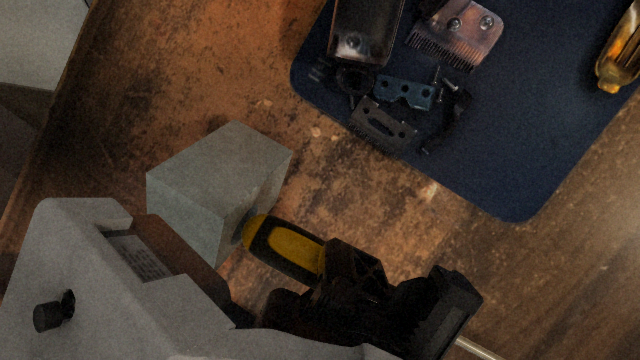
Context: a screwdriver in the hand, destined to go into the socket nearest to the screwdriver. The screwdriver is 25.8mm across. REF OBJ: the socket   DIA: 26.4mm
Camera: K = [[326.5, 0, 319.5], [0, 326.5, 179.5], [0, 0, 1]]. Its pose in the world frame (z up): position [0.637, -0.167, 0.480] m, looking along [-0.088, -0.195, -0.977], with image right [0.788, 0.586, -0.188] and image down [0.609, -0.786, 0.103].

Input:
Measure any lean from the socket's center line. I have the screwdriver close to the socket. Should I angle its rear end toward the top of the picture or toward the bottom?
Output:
Bottom
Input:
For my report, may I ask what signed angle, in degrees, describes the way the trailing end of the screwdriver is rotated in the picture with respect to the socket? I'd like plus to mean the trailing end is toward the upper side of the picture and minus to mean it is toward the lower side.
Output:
+2°
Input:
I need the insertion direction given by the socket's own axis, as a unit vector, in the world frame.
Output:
[-0.99, -0.15, 0.00]
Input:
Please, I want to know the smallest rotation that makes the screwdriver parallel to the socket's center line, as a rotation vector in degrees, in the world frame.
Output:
[1, -5, 0]
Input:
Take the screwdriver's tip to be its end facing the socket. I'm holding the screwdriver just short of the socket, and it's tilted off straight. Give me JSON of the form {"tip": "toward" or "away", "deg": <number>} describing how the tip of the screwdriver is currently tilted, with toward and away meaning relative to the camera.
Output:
{"tip": "toward", "deg": 4}
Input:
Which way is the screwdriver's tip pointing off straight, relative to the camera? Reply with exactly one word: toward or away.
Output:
toward
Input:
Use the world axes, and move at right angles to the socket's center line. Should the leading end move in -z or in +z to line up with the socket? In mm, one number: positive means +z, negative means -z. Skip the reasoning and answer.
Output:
-9.0
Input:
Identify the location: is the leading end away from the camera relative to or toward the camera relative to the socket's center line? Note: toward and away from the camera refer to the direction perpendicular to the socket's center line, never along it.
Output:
Toward
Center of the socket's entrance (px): (244,224)
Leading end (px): (244,224)
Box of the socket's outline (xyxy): [230, 204, 258, 245]
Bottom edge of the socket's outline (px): (231,245)
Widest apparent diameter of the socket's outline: 48 px
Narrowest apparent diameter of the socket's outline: 11 px
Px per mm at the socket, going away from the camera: 0.4
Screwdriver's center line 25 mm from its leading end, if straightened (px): (284,248)
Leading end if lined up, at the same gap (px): (248,226)
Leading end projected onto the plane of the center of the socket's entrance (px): (241,222)
